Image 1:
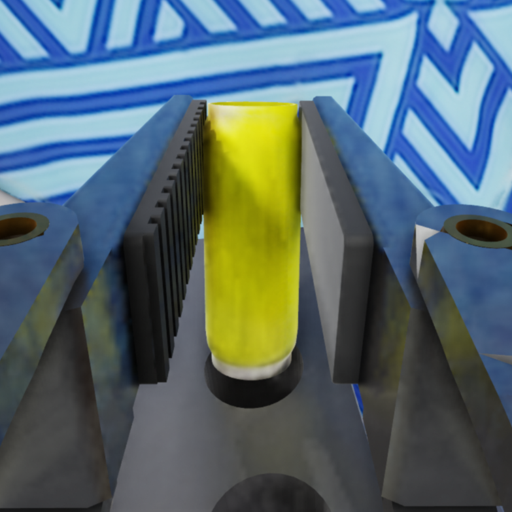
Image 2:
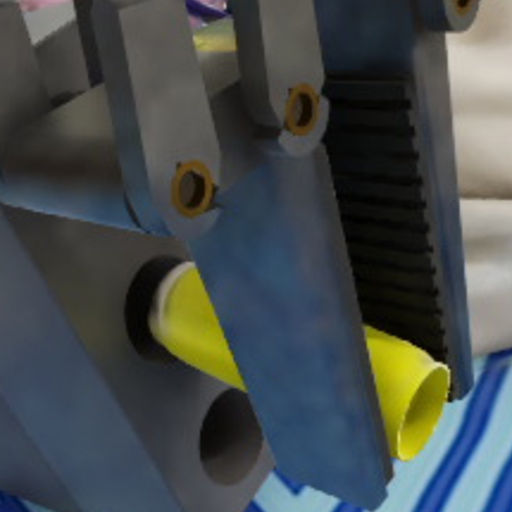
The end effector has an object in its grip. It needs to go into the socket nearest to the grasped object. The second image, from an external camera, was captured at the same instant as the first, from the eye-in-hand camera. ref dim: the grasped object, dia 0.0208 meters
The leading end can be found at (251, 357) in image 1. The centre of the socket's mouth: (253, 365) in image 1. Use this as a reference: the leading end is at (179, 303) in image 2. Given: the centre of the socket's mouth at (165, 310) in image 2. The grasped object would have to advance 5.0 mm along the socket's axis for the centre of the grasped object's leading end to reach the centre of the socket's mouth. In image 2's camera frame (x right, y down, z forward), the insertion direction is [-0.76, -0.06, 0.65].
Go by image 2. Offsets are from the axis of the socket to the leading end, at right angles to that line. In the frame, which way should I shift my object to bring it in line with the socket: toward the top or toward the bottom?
bottom
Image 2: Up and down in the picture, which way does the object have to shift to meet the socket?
Down
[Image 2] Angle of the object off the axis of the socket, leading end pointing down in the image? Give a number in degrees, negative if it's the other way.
-16
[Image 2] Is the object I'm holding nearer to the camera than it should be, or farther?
It's nearer than it should be.
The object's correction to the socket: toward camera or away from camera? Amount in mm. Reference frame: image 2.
Away from camera, 1.2 mm.
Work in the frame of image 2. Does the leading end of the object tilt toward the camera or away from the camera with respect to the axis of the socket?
toward
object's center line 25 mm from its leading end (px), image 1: (252, 253)
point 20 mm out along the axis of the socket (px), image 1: (245, 301)
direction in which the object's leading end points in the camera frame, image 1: [-0.01, 0.97, 0.23]
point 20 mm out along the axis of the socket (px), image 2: (237, 315)
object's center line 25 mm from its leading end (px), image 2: (274, 346)
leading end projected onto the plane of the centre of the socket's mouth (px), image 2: (162, 302)
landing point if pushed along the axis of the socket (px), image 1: (253, 372)
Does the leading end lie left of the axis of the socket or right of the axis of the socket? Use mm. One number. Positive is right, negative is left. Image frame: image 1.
-0.2
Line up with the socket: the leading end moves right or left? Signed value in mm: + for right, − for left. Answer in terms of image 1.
0.2
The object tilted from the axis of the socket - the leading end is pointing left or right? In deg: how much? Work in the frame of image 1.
7° left
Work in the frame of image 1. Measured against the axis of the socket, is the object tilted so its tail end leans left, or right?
right
